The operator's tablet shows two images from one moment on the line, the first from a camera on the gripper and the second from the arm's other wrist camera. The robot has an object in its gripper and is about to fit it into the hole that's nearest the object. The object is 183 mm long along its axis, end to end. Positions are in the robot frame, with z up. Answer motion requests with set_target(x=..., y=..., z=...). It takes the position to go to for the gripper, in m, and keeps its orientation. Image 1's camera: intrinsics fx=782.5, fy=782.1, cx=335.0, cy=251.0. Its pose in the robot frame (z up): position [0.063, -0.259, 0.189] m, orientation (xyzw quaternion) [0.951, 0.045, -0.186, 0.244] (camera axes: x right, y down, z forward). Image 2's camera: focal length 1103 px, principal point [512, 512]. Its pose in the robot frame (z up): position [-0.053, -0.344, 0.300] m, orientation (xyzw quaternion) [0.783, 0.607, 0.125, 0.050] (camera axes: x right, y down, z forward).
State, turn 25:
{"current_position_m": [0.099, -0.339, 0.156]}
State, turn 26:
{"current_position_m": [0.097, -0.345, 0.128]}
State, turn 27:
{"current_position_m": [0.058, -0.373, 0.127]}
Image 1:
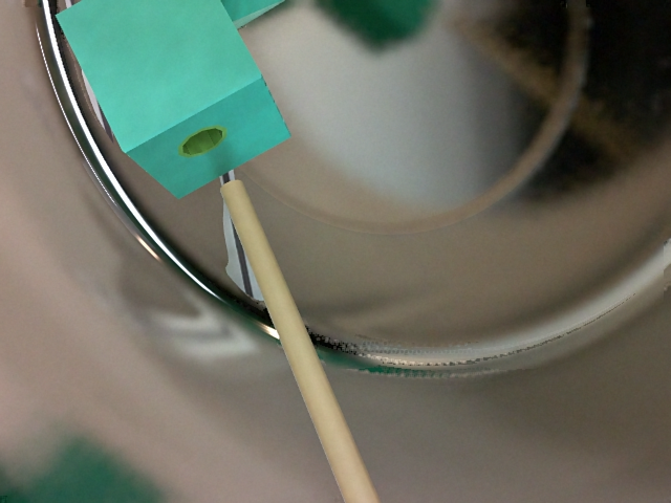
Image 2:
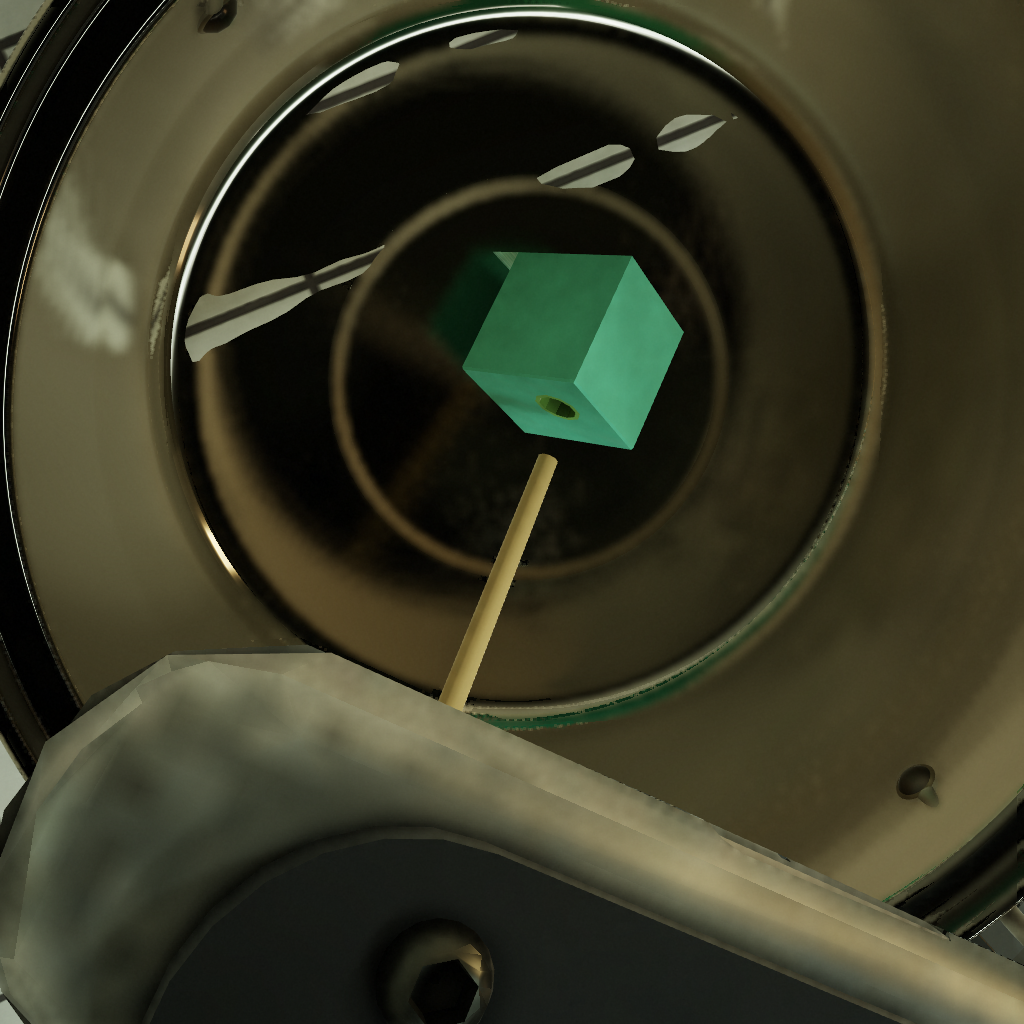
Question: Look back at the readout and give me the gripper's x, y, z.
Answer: [0.058, -0.373, 0.127]
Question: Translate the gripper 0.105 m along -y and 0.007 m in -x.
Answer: set_target(x=0.051, y=-0.478, z=0.127)
